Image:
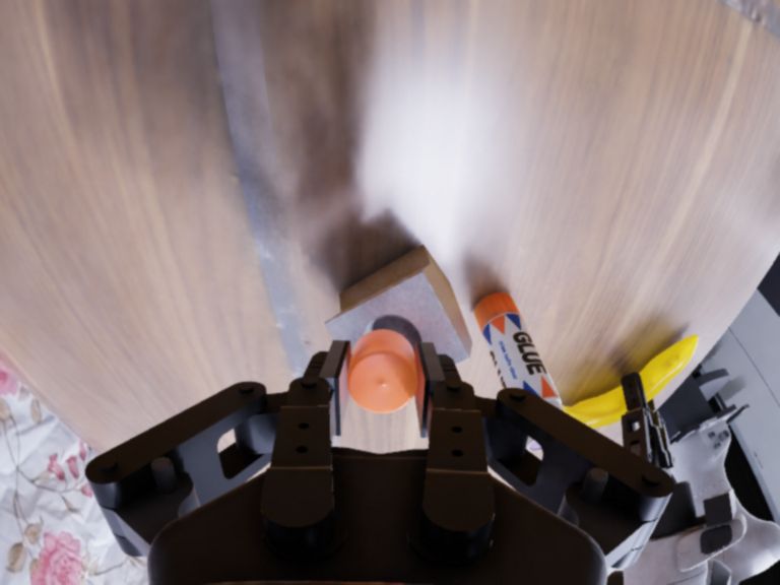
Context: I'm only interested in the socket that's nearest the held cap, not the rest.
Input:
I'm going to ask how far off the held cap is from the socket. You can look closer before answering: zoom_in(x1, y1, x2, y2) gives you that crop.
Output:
zoom_in(320, 260, 450, 390)
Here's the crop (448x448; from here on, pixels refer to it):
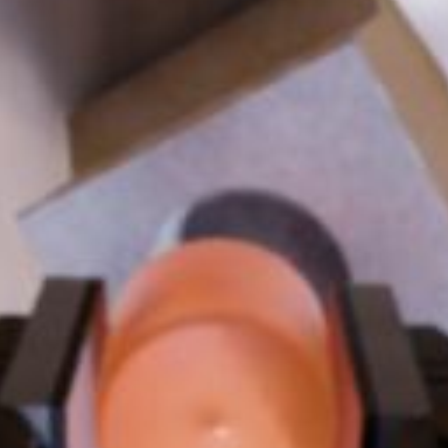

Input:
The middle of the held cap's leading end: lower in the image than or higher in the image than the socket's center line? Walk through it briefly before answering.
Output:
Leading end at (217, 343), socket at (248, 289)
Gap along the axis ≈ 14.5 mm
Pushed straight in, it lands at (247, 304)
Its miss has a component of 14.6 px down in the image
Scale that way ≈ 7.03 px/mm
Offset = 14.6 / 7.03 = 2.1 mm
Answer: lower

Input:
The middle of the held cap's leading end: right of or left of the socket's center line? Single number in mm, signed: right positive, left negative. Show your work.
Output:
Leading end at (217, 343), socket at (248, 289)
Gap along the axis ≈ 14.5 mm
Pushed straight in, it lands at (247, 304)
Its miss has a component of 1.4 px left
Scale that way ≈ 7.29 px/mm
Offset = 1.4 / 7.29 = 0.2 mm
Answer: -0.2

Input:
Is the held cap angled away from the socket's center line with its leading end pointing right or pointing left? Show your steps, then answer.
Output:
Leading end at (217, 343)
20 mm back along its center line: (214, 409)
If it were straight, that would be at (169, 407)
The difference has a component of 44.1 px right
At about 8.74 px/mm, that's 44.1 / 8.74 = 5.0 mm
Its rear end leans asin(5.0 / 20) = 14° that way, so its leading end points left
Answer: left

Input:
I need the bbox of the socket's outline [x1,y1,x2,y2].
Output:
[147, 188, 352, 386]

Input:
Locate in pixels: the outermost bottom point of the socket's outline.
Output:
(248, 386)

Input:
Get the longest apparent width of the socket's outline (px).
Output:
211 px

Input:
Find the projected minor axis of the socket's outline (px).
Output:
191 px

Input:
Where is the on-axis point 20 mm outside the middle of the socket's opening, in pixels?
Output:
(206, 343)

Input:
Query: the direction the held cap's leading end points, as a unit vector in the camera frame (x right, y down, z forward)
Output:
[0.00, -0.20, 0.98]

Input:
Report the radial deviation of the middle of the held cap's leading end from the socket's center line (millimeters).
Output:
2.1 mm

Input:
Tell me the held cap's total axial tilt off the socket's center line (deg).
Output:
15°
